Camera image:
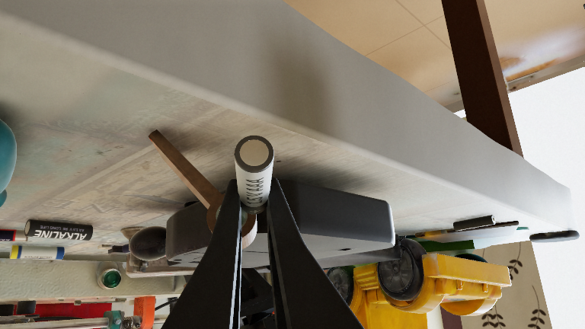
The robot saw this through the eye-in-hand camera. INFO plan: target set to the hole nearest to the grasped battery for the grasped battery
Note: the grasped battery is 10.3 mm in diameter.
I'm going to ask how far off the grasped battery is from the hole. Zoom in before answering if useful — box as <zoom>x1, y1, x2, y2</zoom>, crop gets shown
<zoom>190, 160, 300, 270</zoom>
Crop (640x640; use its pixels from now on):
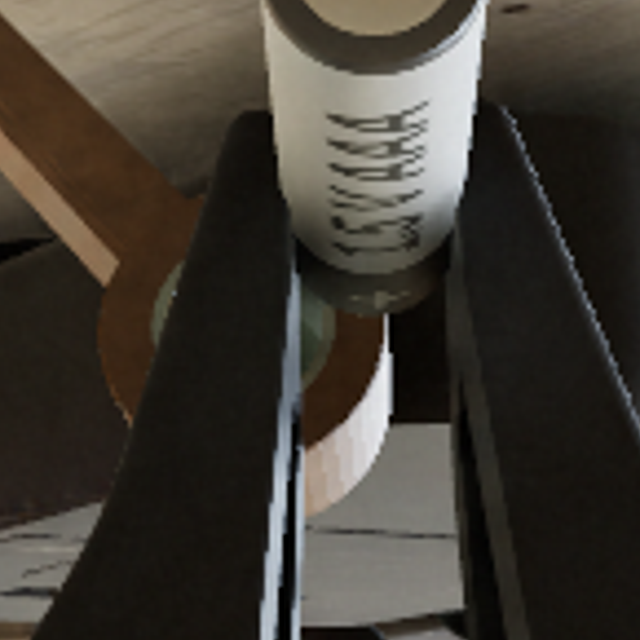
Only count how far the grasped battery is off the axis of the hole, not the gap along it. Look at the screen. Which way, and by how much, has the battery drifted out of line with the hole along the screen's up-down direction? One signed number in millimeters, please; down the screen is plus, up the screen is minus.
+2.0 mm
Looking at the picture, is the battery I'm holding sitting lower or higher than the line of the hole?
lower
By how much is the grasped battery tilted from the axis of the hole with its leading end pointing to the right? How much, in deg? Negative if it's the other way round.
-1
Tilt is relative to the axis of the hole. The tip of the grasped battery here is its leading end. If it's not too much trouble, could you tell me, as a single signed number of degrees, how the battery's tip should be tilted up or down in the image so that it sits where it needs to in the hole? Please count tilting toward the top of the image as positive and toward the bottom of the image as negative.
+3°
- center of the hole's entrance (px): (243, 324)
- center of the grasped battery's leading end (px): (371, 242)
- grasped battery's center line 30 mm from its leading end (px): (373, 69)
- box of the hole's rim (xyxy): [165, 248, 322, 402]
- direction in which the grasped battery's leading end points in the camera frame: [-0.09, 0.37, 0.93]
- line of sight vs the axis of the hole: 13 degrees
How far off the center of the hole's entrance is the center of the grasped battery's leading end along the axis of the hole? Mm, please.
Hard to tell when looking along the axis: roughly 29 to 48 mm. A side view would settle it.
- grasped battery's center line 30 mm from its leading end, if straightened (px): (365, 96)
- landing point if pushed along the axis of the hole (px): (376, 353)
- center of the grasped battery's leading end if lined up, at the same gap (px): (210, 207)
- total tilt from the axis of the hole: 3 degrees
